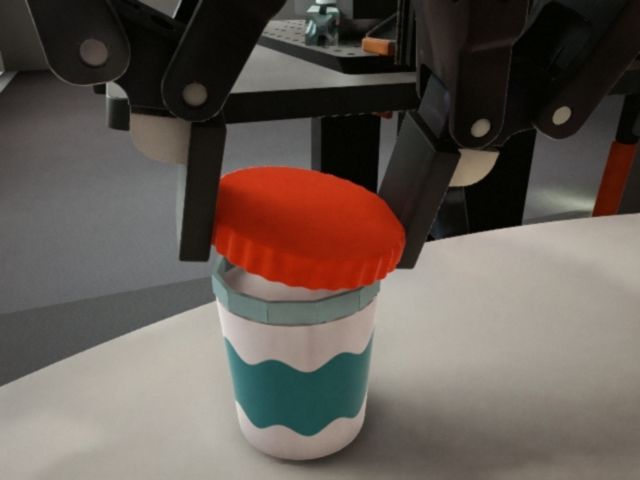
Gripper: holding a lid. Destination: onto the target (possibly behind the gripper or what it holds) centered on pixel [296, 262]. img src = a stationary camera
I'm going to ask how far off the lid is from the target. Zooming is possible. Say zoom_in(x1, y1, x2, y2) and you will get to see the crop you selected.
zoom_in(160, 80, 510, 430)
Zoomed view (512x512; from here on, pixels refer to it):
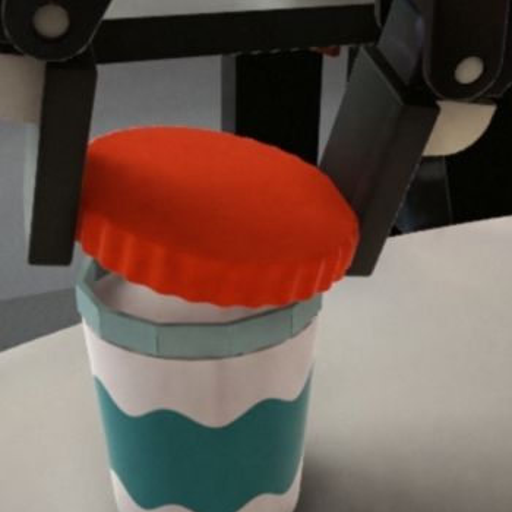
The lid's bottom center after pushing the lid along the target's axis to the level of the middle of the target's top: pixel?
x=209, y=274
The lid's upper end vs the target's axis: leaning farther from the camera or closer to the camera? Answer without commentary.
Closer
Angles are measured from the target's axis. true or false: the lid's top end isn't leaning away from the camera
true
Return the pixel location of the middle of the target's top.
x=200, y=267
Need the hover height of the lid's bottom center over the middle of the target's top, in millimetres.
9.8
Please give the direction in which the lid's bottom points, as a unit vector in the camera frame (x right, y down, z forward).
[-0.20, 0.86, 0.48]
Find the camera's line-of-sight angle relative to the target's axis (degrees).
65
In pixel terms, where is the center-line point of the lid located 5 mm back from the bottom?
x=213, y=200
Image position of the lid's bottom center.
x=208, y=224
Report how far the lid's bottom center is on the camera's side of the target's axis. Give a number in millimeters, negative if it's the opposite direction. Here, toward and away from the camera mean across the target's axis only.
+3.2
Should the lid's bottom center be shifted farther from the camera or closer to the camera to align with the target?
Farther
